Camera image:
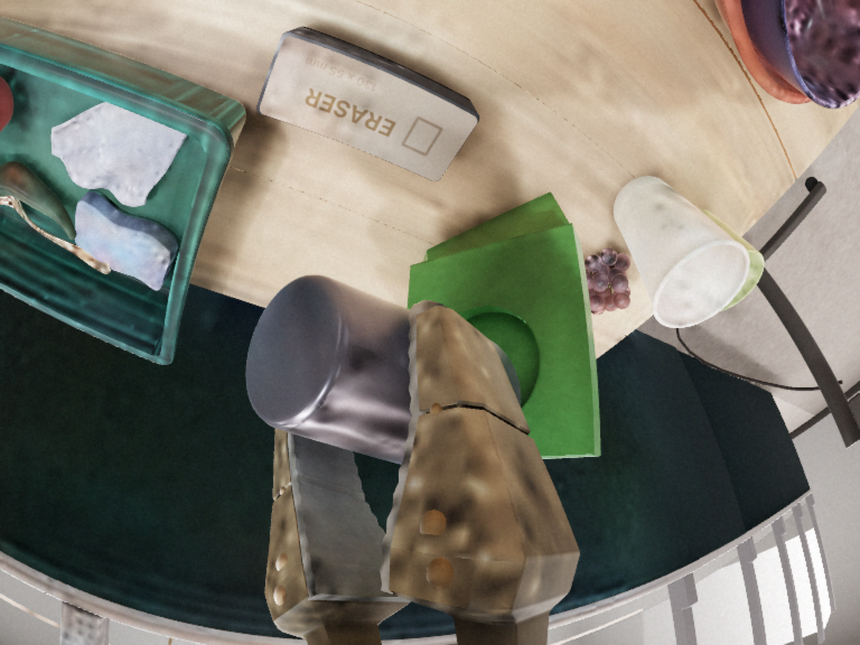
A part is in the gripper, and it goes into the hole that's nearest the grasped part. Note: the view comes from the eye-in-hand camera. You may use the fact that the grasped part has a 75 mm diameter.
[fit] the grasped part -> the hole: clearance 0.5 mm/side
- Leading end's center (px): (451, 402)
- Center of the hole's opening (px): (477, 366)
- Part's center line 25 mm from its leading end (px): (424, 394)
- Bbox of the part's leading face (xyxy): [392, 333, 521, 475]
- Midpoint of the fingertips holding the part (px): (372, 366)
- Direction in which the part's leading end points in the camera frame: [0.53, 0.32, 0.78]
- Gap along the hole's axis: 27.8 mm
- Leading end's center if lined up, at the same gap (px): (454, 353)
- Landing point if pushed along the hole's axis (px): (475, 410)
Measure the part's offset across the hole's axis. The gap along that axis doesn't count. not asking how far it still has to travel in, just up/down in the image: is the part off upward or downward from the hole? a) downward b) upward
a
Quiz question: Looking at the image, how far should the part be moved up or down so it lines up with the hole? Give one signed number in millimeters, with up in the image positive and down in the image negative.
+24.0 mm
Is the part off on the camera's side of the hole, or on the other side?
the camera's side
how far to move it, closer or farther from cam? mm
farther, 10.0 mm
